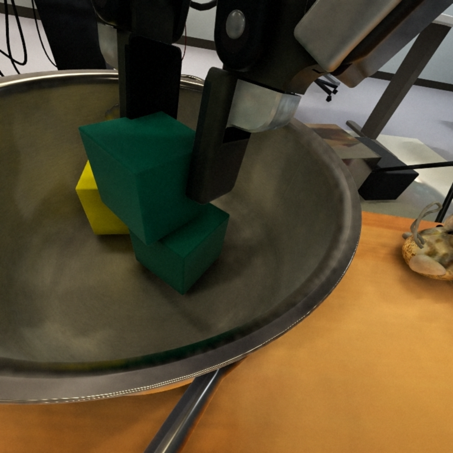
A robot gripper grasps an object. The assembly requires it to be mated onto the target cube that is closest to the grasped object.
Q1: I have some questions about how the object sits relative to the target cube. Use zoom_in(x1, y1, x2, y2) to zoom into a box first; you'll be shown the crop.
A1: zoom_in(30, 70, 290, 330)
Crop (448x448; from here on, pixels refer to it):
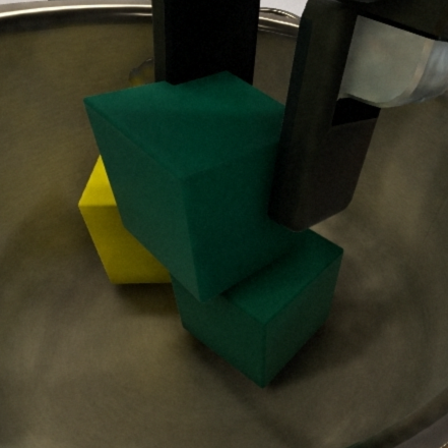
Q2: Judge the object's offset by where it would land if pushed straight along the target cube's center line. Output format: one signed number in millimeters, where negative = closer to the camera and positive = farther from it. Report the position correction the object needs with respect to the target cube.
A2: -4.9
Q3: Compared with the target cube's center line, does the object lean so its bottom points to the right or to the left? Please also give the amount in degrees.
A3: 0 degrees
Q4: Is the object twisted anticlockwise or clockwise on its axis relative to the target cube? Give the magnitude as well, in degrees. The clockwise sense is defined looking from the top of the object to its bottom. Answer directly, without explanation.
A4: Clockwise, 7 degrees
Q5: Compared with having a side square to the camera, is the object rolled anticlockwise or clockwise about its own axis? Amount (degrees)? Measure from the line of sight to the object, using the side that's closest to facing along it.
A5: Anticlockwise, 33 degrees
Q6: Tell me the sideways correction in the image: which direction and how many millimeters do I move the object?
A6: Right, 8.9 mm
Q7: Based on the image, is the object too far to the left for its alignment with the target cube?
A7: Yes
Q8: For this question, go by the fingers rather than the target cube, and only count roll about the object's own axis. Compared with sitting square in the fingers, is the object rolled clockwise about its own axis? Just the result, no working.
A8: Yes
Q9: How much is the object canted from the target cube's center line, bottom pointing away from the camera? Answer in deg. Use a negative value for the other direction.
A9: 0
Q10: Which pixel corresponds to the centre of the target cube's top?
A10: (259, 250)
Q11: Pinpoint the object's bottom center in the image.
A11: (218, 234)
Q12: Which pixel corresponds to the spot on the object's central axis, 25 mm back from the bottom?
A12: (209, 134)
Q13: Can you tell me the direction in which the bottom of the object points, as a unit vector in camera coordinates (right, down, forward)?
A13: [-0.16, 0.68, 0.72]
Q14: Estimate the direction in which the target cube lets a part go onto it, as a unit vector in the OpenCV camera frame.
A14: [-0.15, 0.67, 0.73]
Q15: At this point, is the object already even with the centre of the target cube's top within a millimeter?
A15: Yes
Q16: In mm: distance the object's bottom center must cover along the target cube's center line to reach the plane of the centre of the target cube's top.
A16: 0.6 mm
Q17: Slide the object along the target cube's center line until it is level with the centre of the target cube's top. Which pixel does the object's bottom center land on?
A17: (218, 236)
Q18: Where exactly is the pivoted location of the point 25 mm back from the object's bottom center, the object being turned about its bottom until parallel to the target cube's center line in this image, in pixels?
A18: (208, 134)
